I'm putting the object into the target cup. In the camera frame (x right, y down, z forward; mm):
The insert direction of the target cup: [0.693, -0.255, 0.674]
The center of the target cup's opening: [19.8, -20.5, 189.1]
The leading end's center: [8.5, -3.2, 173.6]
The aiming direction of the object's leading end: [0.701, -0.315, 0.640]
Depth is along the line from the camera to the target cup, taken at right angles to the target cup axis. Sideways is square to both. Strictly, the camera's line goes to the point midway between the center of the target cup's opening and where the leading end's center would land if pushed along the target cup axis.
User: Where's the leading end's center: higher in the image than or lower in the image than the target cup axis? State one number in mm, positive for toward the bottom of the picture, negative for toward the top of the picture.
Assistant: 12.3

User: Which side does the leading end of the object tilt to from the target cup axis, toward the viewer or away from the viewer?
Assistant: Toward

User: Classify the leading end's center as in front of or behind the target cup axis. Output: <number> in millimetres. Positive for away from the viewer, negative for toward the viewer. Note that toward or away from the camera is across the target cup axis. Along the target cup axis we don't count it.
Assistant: -0.9

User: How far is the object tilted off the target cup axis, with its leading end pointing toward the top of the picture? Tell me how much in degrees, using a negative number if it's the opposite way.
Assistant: 3.2
